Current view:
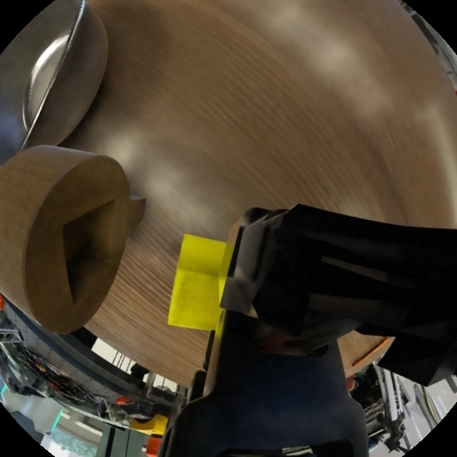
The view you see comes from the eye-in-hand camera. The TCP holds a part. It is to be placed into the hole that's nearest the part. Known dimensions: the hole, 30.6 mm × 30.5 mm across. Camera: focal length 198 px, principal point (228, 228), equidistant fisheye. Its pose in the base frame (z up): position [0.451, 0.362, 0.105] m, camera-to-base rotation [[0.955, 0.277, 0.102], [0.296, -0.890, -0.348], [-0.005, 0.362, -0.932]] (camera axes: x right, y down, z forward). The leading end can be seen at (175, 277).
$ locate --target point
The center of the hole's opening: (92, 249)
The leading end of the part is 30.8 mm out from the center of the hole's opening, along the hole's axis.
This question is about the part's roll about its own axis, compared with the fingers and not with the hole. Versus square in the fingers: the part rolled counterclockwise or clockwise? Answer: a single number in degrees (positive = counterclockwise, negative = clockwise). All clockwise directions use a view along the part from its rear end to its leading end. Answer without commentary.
-1

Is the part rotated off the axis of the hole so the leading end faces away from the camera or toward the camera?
toward

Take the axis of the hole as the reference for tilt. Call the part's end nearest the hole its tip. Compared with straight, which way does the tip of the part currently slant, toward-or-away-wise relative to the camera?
Toward the camera

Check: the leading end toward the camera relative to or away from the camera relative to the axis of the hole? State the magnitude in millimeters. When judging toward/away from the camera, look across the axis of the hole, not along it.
away, 18.4 mm

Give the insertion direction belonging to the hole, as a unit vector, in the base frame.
[-1.00, 0.00, 0.00]

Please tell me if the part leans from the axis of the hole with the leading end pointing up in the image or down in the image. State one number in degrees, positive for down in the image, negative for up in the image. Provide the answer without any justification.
5

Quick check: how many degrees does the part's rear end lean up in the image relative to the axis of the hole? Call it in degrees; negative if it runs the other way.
5

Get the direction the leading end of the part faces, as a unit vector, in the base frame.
[-0.99, -0.01, 0.12]

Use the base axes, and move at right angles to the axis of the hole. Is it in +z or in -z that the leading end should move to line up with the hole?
+z

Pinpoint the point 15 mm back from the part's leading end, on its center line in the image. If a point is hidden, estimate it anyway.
(209, 284)

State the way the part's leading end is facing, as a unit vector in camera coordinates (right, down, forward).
[-0.95, -0.23, -0.21]

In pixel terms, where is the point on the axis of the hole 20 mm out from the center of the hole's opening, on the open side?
(140, 267)

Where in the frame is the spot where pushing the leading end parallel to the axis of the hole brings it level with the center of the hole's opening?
(111, 255)

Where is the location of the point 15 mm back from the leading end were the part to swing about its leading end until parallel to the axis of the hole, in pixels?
(209, 287)

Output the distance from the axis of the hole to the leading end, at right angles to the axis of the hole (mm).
18.4 mm
